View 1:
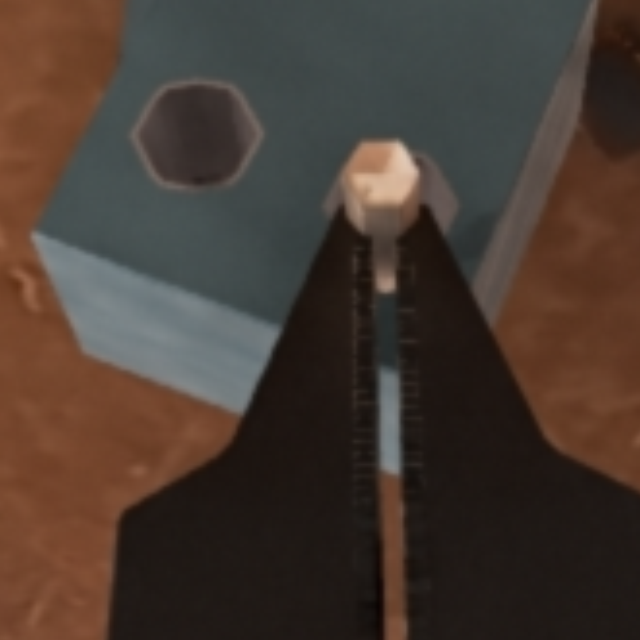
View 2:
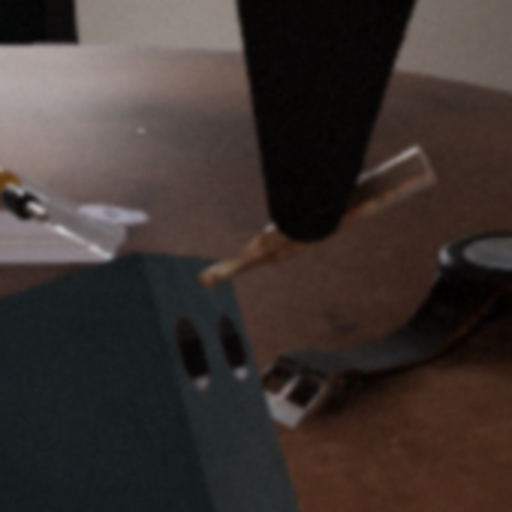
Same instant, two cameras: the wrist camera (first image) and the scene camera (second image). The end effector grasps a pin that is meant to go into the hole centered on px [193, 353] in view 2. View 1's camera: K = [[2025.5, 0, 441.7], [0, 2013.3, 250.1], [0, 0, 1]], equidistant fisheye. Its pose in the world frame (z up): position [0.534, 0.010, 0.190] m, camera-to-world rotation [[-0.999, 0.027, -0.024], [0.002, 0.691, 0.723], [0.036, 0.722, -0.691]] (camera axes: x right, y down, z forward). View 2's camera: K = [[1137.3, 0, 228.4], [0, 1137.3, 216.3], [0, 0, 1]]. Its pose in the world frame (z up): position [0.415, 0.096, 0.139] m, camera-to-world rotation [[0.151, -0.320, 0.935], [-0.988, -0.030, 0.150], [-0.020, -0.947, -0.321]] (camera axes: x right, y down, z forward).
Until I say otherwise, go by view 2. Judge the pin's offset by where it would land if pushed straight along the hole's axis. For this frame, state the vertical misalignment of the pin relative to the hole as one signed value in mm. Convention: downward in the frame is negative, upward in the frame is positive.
+7.4 mm

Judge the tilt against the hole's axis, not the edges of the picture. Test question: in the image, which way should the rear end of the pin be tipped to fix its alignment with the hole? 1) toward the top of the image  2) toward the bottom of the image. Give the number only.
2

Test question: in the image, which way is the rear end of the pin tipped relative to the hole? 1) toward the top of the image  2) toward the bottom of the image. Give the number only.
1

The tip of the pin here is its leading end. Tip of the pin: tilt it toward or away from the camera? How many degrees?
Toward, 3°

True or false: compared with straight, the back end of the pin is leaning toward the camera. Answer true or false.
true

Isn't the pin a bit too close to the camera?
Yes

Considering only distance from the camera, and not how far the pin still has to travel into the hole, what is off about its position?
It is too close to the camera
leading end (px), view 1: (386, 277)
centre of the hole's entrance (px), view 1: (391, 205)
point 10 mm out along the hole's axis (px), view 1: (389, 149)
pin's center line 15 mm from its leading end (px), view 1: (384, 228)
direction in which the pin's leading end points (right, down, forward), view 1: [-0.02, 0.22, 0.97]
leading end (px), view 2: (204, 282)
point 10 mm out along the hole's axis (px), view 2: (272, 328)
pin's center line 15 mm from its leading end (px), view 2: (316, 222)
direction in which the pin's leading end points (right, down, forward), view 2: [-0.84, 0.46, 0.29]
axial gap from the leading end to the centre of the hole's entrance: 4.6 mm
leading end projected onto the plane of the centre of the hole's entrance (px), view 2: (168, 294)
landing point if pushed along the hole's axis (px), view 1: (387, 299)
